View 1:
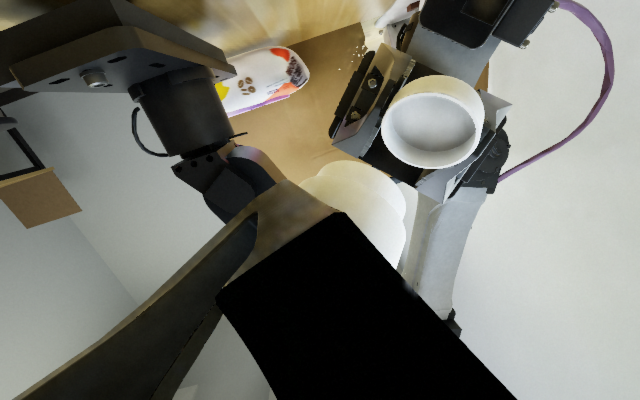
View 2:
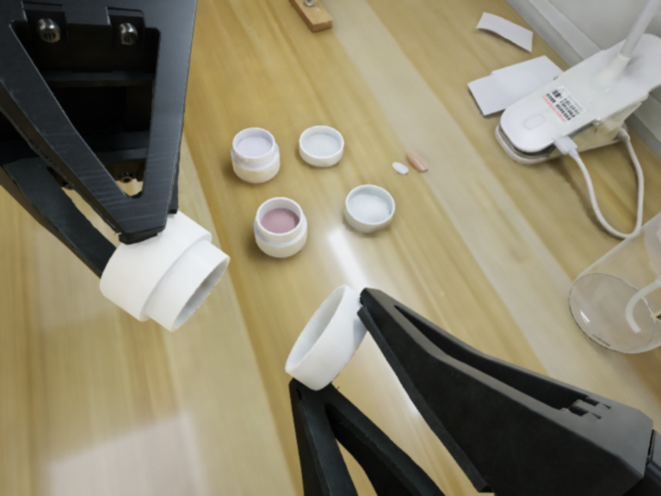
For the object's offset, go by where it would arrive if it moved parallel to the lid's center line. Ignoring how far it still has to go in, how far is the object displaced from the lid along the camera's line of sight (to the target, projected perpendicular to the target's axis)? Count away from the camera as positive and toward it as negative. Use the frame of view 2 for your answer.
+2 mm
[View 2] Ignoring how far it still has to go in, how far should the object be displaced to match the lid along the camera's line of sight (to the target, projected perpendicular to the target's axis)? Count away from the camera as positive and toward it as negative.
-2 mm
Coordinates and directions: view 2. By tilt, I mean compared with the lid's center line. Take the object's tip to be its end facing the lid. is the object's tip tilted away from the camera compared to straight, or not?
no
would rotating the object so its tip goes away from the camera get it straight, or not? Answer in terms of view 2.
yes
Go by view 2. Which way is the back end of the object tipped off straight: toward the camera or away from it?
The back end is tipped away from the camera.
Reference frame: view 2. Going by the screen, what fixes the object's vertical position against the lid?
Bring it higher
